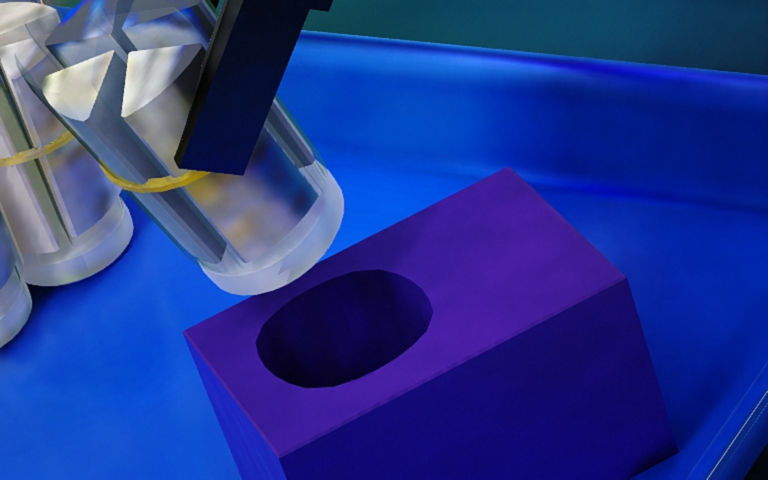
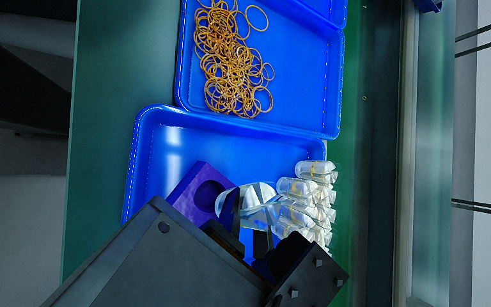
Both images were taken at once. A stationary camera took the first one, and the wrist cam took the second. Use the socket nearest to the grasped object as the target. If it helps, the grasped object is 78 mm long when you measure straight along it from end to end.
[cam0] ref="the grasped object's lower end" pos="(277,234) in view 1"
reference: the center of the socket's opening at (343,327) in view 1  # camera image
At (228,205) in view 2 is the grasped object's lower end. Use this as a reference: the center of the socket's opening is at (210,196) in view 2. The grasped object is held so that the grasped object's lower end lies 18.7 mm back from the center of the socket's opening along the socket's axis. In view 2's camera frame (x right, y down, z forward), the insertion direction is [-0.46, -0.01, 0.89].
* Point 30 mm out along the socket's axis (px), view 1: (305,223)
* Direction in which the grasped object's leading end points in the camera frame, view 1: [0.47, 0.60, 0.65]
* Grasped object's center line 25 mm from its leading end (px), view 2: (238,205)
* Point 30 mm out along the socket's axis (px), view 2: (218,202)
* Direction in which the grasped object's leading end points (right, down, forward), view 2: [-0.54, 0.25, 0.80]
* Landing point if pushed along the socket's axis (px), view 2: (222,202)
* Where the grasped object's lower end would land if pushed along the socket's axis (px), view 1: (300,297)
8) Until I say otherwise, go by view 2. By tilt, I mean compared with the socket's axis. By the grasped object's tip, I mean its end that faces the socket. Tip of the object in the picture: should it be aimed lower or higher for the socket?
higher
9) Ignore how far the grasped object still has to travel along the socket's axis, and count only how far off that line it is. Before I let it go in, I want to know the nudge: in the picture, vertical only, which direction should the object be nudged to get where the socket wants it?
Up
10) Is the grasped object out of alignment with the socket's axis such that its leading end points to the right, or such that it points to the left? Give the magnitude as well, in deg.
6.5 deg left
